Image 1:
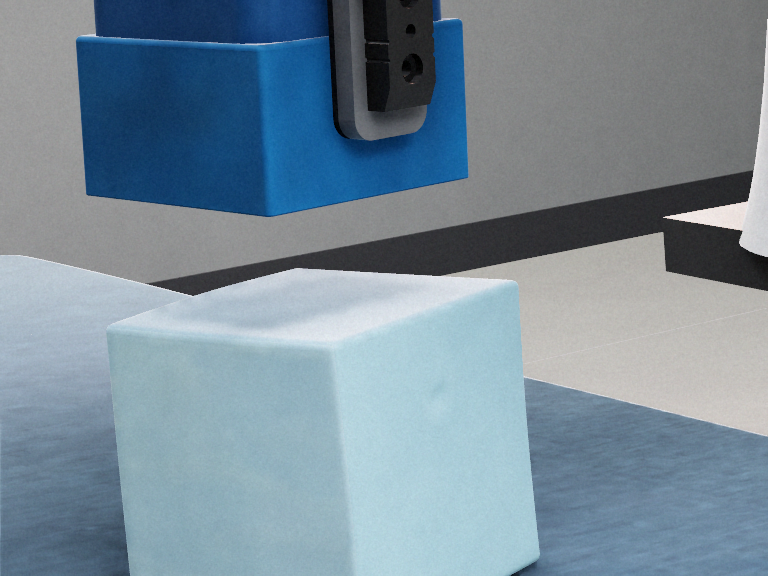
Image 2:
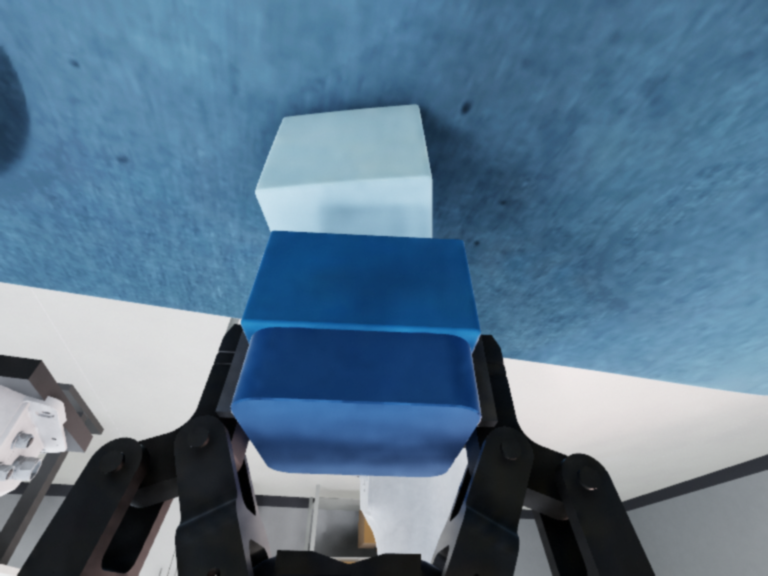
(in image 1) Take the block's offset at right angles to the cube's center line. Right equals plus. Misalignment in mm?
-5.3 mm
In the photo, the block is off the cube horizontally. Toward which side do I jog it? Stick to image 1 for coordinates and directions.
The right side
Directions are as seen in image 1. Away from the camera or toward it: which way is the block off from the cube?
away
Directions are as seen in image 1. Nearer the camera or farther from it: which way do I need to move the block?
Nearer the camera.
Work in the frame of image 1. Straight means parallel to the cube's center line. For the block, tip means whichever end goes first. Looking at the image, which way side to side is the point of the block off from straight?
Left
